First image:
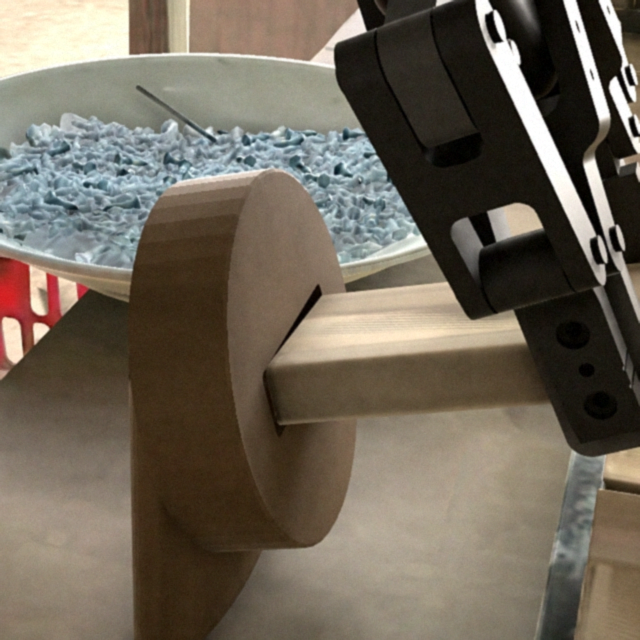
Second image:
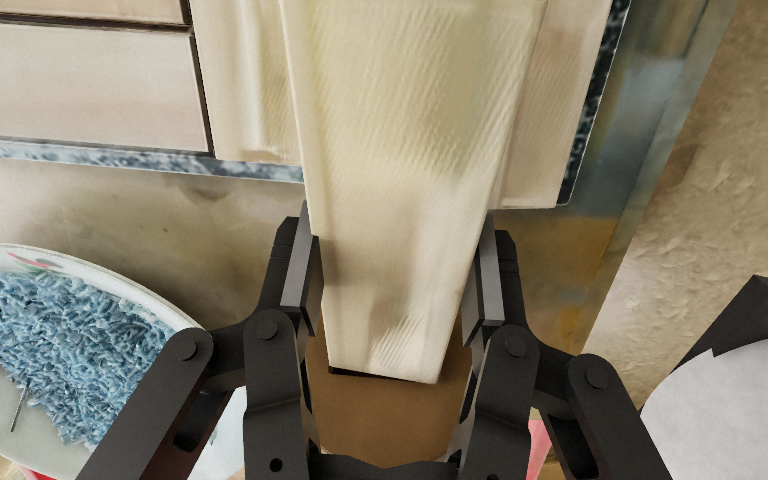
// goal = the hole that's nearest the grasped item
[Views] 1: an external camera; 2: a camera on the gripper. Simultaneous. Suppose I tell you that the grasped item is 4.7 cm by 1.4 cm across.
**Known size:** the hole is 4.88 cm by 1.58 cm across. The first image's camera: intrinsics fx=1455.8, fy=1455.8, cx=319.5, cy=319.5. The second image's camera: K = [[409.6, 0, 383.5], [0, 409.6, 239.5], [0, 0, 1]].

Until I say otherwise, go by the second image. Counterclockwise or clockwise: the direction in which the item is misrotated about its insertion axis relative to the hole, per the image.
clockwise
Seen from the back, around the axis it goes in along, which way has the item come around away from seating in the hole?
Clockwise
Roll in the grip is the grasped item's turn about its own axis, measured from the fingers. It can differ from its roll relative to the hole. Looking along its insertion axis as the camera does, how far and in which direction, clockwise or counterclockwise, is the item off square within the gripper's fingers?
It's 6° clockwise off square in the fingers.
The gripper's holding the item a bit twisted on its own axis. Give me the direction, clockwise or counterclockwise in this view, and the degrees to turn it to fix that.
Counterclockwise, 6°
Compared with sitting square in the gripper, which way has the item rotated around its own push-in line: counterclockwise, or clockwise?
It has rotated clockwise, by 6 degrees.
